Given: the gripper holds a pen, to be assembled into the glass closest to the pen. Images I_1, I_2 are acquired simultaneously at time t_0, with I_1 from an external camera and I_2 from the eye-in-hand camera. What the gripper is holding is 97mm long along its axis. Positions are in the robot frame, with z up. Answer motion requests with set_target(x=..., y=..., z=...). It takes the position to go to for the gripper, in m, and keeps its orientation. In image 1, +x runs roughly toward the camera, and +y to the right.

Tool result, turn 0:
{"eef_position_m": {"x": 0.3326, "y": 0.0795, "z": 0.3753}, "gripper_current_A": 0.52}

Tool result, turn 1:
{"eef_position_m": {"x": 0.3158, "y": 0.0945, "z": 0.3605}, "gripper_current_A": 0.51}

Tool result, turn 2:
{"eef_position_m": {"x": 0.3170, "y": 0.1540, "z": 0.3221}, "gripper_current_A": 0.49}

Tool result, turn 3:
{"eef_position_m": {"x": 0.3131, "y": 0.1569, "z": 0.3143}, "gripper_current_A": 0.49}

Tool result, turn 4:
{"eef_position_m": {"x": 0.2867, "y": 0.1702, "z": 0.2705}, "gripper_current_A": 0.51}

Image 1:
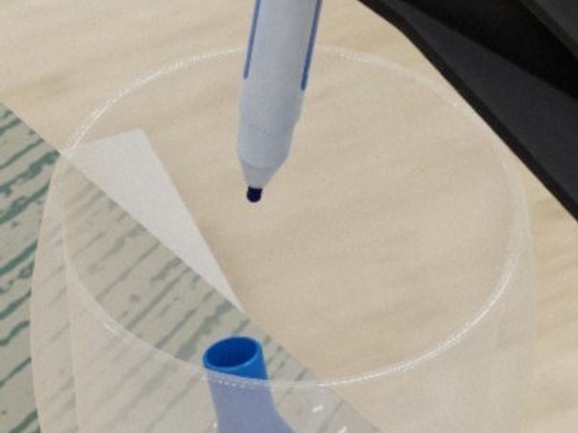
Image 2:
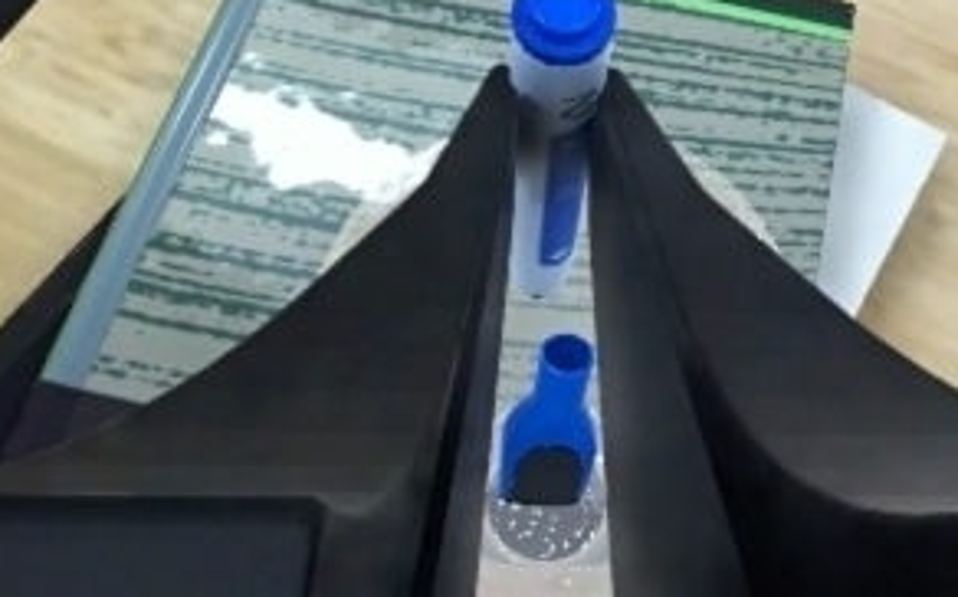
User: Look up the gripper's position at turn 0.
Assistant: {"x": 0.3326, "y": 0.0795, "z": 0.3753}
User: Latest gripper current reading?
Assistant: 0.51 A
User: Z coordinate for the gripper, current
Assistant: 0.2705 m
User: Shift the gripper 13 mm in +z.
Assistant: set_target(x=0.2867, y=0.1702, z=0.2835)
